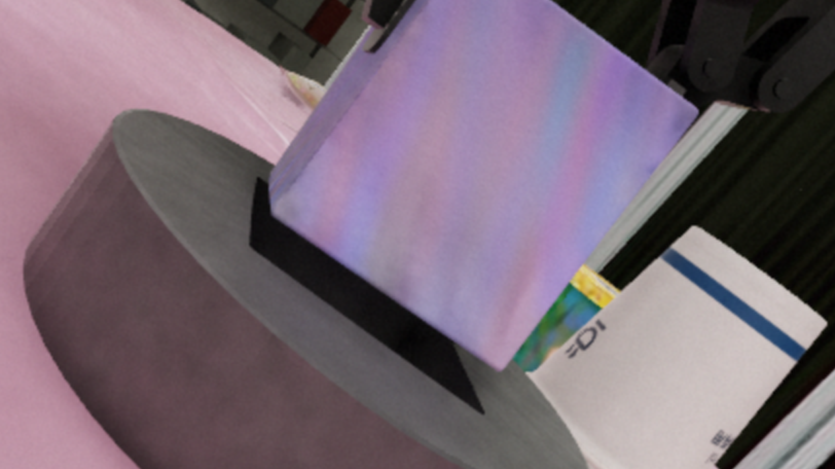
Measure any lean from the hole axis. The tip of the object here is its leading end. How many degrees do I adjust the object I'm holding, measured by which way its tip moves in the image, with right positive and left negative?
-3°
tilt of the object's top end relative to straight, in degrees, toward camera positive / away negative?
-4°
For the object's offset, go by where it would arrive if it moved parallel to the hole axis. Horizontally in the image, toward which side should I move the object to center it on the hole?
The right.
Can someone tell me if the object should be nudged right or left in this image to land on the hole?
It should be nudged right.
